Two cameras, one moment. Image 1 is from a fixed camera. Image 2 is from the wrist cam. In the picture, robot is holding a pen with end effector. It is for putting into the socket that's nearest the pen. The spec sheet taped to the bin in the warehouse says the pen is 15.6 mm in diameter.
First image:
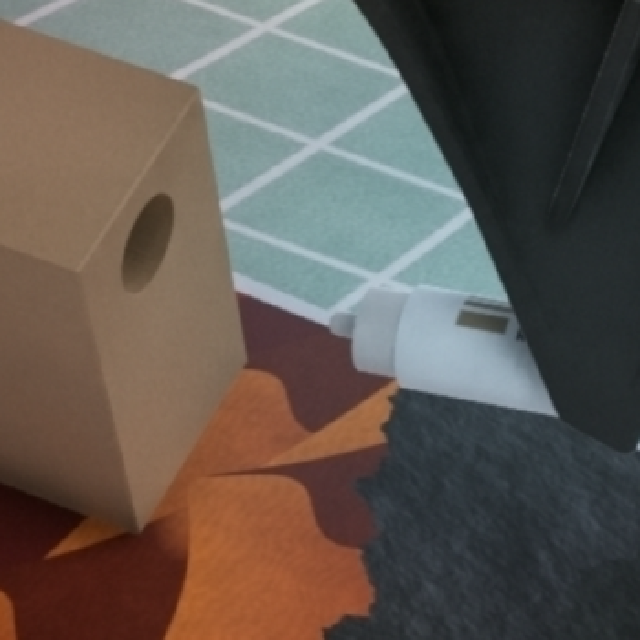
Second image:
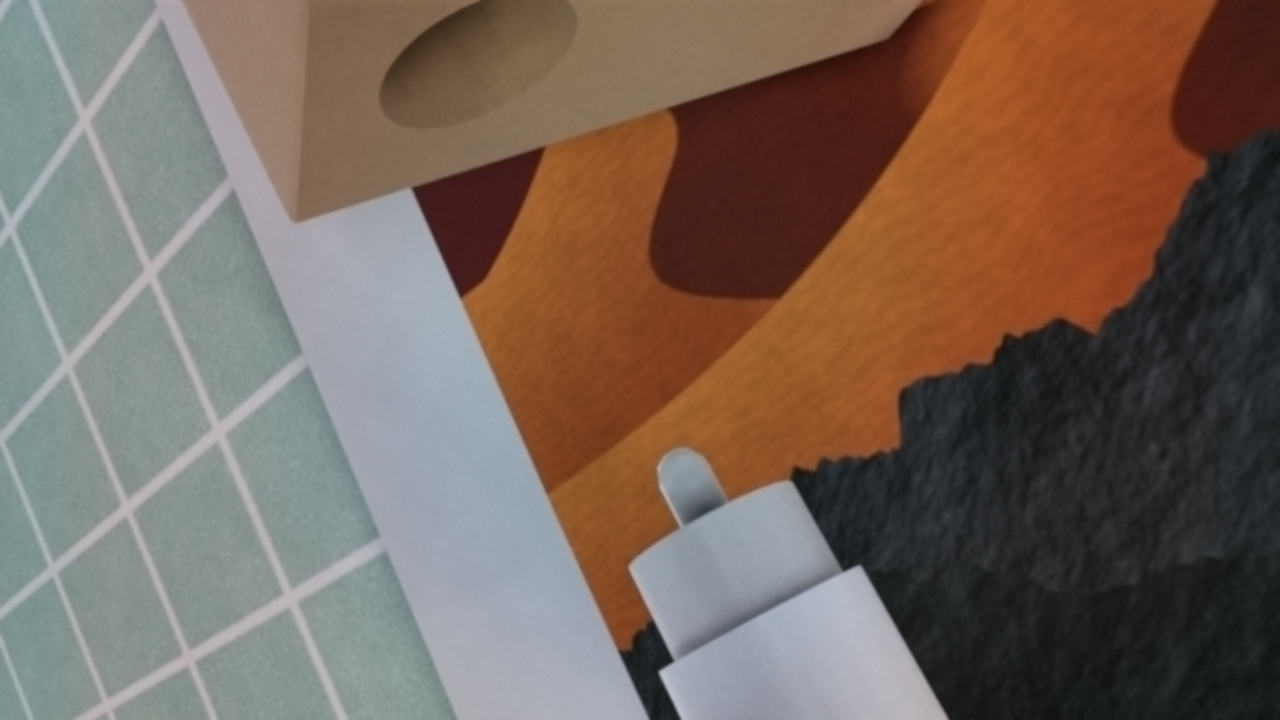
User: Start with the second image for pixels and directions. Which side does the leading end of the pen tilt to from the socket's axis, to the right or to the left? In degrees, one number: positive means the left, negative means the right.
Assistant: 0
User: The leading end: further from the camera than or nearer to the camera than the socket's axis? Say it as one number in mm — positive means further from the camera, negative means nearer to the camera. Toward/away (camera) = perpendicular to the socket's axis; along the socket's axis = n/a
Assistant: 2
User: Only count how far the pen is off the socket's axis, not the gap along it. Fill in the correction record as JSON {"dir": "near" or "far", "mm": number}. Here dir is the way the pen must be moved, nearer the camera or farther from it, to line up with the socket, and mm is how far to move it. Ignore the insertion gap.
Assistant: {"dir": "near", "mm": 2}
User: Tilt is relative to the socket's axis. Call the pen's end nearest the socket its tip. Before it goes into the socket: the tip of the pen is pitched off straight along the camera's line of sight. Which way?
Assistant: Away from the lens
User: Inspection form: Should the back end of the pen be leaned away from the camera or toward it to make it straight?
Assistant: The back end should be leaned 9° away from the camera.
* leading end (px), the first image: (329, 321)
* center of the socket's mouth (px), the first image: (147, 243)
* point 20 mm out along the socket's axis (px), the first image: (262, 285)
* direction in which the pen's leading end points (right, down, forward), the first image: [-0.95, -0.17, 0.28]
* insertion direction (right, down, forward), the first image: [-0.90, -0.32, 0.29]
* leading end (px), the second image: (671, 451)
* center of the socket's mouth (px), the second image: (481, 64)
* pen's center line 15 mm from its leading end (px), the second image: (772, 642)
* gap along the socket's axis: 32 mm
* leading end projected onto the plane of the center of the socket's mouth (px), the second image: (473, 81)
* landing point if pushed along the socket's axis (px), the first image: (140, 253)
